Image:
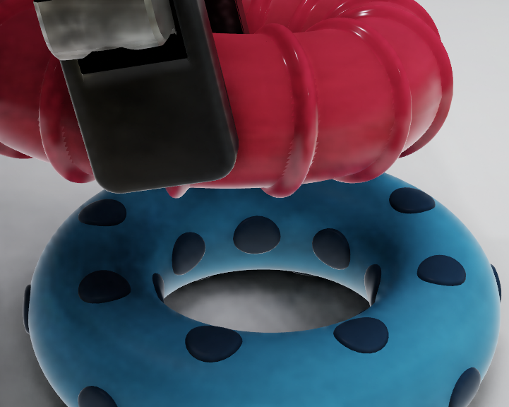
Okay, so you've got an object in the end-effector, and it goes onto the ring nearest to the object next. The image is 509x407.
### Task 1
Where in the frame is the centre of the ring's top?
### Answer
x=267, y=236
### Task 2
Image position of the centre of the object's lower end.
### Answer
x=196, y=134
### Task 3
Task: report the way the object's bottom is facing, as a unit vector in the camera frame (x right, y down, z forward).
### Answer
[-0.09, 0.94, 0.33]
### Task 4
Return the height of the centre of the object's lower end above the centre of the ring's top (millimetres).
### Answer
22.6 mm
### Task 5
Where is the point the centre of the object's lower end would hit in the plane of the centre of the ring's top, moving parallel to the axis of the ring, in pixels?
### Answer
x=196, y=233
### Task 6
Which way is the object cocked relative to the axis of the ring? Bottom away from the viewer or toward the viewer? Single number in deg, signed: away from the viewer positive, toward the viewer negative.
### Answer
-10.7
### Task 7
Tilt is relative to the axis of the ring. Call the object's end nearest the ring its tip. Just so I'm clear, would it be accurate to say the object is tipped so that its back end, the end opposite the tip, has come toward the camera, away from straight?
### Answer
No
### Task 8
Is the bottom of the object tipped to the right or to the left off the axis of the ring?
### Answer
left
